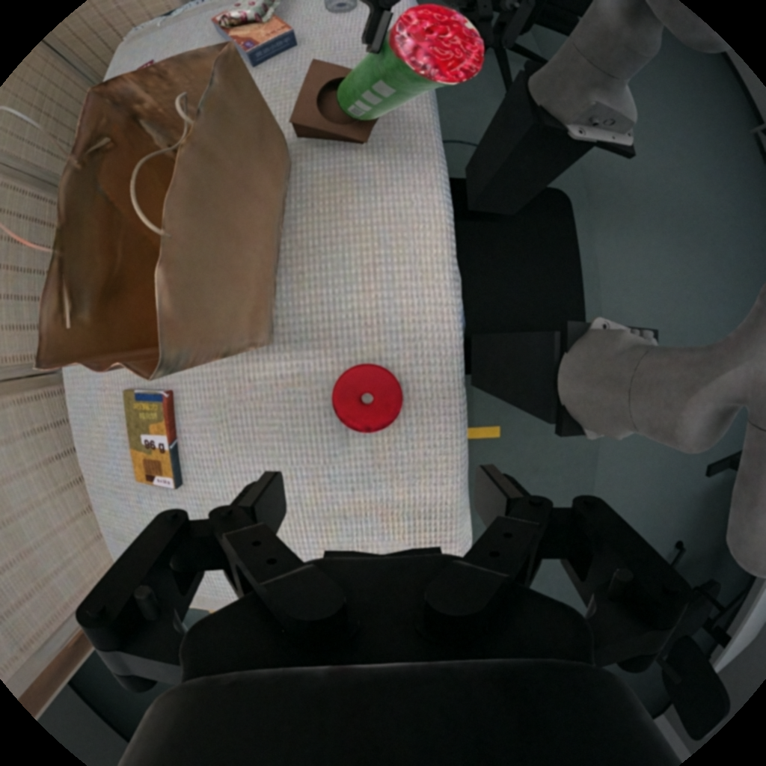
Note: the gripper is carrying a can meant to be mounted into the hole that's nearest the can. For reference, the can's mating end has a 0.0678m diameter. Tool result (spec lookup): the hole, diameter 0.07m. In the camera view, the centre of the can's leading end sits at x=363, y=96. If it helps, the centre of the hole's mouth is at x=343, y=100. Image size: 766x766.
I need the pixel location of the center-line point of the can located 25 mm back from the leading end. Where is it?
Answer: x=369, y=92
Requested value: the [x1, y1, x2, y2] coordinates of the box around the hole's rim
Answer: [316, 77, 370, 124]
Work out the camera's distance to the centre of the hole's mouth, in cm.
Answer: 48.2 cm
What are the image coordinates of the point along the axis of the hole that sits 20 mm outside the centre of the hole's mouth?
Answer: x=344, y=99
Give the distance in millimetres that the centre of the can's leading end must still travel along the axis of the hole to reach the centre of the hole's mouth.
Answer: Unclear from nearly end-on: roughly 16 to 65 mm. A look from the side would help.
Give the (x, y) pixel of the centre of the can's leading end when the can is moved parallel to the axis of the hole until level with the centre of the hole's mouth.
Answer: x=361, y=98
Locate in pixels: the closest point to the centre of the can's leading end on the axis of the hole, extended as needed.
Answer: x=345, y=98
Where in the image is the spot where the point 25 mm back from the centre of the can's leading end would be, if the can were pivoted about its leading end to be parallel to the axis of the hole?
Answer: x=366, y=94
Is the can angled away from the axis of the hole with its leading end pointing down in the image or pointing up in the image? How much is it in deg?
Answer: 7.4 degrees down
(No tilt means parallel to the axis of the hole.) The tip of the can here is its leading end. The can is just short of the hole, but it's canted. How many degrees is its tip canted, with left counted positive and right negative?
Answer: +8.3°
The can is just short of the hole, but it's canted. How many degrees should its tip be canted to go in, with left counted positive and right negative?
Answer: -8.3°
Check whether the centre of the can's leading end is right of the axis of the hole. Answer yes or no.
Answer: Yes
